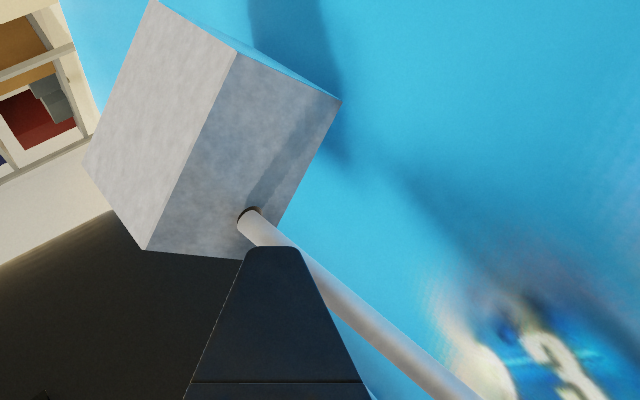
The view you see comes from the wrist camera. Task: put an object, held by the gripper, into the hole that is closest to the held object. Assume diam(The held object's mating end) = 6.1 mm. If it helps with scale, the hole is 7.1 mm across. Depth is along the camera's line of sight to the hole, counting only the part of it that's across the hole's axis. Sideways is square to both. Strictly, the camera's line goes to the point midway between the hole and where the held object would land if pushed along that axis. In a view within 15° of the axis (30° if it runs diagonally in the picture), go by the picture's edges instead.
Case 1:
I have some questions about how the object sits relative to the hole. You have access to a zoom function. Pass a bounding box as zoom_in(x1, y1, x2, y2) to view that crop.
zoom_in(210, 160, 370, 320)
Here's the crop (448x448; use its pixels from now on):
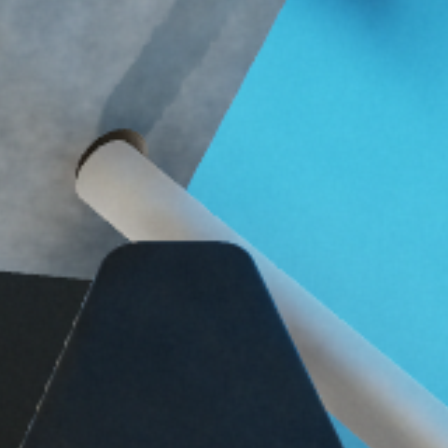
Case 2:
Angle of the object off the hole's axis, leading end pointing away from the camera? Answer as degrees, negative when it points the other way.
-13
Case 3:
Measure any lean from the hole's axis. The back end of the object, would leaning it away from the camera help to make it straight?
No
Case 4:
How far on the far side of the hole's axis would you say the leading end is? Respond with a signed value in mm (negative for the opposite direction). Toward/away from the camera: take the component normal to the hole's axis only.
-1.6
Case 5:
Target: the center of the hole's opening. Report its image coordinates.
(112, 164)
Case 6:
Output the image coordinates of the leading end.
(100, 167)
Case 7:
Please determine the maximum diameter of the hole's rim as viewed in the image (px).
83 px
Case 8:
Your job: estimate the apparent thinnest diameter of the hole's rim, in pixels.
57 px
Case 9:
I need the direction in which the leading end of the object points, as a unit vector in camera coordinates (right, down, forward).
[-0.72, -0.55, 0.43]
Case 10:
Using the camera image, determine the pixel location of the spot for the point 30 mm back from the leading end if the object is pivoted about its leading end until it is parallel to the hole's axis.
(314, 381)
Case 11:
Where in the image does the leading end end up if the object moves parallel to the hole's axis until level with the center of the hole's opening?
(95, 162)
